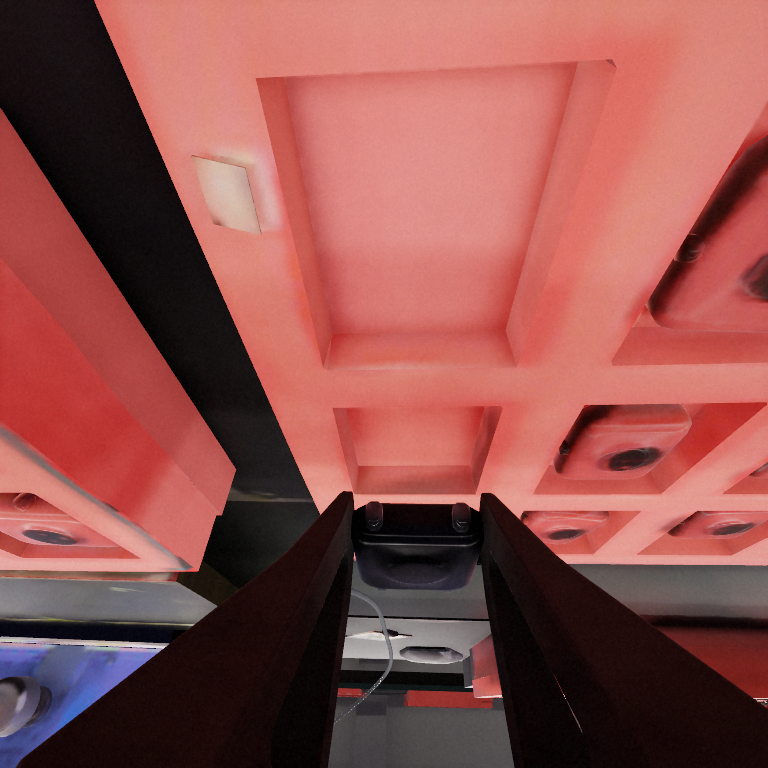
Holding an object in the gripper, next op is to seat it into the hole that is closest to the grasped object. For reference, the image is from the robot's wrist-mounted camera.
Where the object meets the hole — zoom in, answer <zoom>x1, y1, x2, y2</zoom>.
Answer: <zoom>220, 340, 560, 680</zoom>
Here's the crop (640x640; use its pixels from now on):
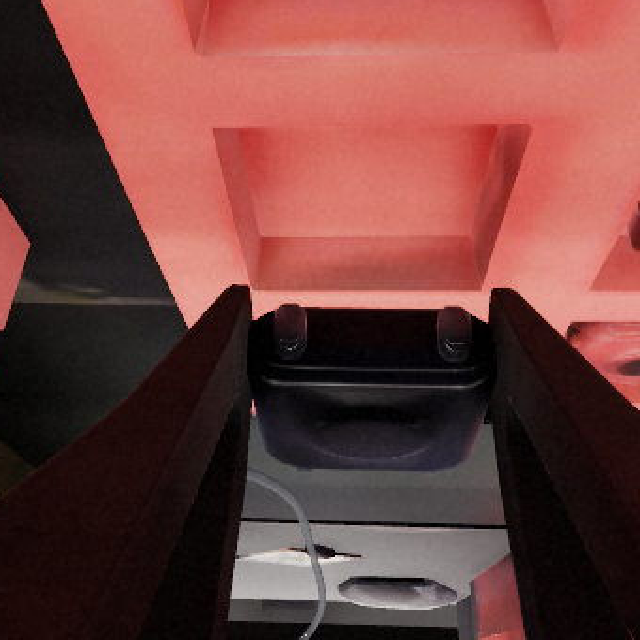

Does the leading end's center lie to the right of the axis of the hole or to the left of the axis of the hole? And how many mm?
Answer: Left, 0.5 mm

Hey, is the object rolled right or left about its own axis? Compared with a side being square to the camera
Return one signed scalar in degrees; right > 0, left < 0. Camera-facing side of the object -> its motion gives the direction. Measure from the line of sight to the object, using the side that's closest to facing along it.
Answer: +1

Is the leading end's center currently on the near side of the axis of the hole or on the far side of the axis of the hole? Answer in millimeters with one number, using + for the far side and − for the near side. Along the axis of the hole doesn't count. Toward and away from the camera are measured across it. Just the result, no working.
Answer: -3.8

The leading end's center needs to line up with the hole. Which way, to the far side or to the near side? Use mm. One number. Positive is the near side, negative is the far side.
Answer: -3.8

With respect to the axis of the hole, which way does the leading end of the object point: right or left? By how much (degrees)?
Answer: 0°
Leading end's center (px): (368, 369)
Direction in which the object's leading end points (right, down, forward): [0.04, -0.72, 0.70]
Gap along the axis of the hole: 27.5 mm
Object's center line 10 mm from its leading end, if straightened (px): (369, 439)
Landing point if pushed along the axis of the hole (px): (364, 211)
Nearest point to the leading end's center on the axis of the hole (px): (371, 377)
